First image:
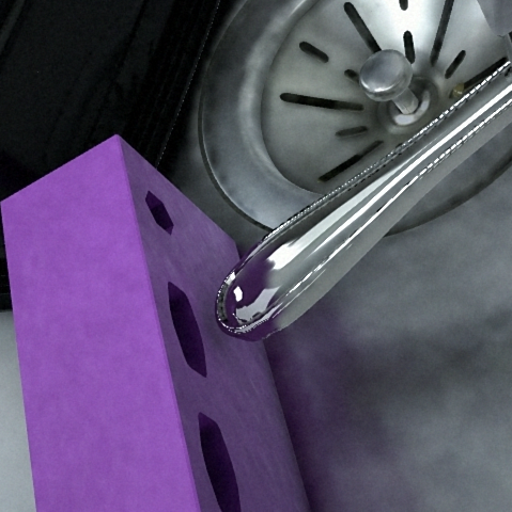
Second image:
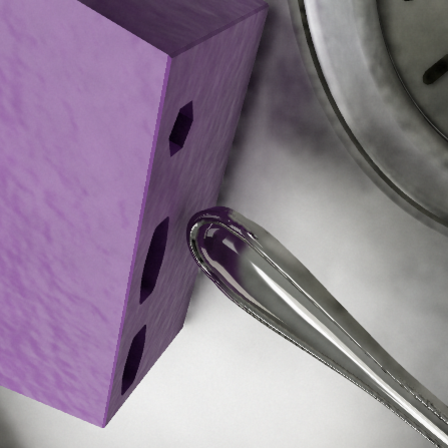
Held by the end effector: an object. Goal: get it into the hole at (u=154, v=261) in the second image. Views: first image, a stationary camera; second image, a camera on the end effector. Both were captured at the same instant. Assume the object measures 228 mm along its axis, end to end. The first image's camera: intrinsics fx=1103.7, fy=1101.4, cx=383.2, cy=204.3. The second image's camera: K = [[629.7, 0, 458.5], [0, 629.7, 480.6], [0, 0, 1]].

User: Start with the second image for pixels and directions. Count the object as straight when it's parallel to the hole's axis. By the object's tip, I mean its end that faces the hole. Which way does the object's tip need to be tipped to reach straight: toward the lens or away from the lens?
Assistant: Toward the lens, by 14°.
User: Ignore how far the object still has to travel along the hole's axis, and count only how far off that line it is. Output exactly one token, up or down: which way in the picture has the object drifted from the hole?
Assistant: up
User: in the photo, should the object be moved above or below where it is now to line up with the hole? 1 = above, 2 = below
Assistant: 2
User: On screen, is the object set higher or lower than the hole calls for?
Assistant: higher
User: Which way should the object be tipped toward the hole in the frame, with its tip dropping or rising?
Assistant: dropping
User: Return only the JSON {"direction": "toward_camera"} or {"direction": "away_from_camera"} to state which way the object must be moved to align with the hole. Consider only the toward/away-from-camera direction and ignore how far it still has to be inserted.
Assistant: {"direction": "toward_camera"}
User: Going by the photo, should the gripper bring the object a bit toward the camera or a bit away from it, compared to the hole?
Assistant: A bit toward the camera, 6.9 mm.
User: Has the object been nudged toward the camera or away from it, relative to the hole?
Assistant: Away from it
